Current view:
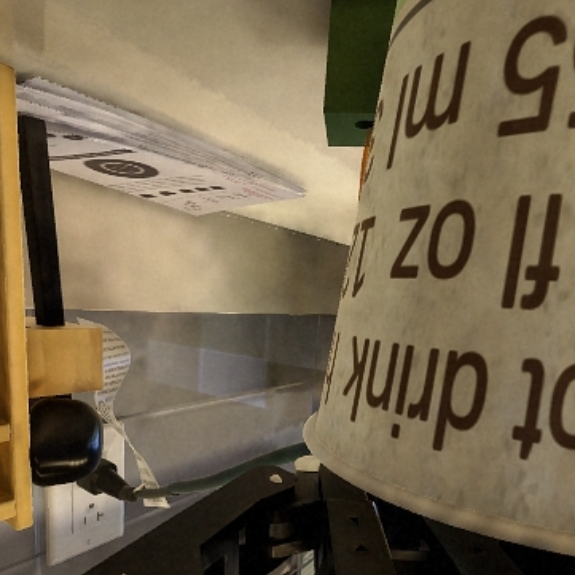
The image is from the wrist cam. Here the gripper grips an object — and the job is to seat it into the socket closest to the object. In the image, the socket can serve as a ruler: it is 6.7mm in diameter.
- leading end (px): [373, 128]
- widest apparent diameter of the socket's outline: 23 px
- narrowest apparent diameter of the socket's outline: 9 px
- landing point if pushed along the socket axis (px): [374, 122]
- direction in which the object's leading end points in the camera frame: [0.04, -0.96, -0.29]
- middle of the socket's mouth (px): [365, 124]
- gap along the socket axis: 2 mm
